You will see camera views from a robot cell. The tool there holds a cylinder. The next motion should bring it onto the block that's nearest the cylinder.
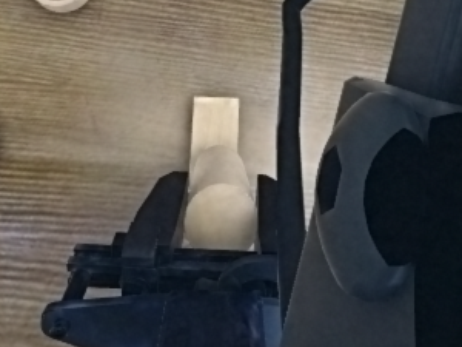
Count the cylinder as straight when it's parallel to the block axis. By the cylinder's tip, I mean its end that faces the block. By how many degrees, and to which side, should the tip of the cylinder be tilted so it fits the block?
4° to the left
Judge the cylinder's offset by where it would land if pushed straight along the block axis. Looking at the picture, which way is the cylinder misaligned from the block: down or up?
Down
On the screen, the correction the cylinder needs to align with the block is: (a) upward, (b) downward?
(a) upward
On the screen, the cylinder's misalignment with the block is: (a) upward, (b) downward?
(b) downward
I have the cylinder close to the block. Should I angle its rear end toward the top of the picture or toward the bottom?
Top
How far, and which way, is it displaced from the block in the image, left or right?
2 mm right
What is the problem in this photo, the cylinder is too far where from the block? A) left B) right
B
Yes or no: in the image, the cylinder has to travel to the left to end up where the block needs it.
Yes
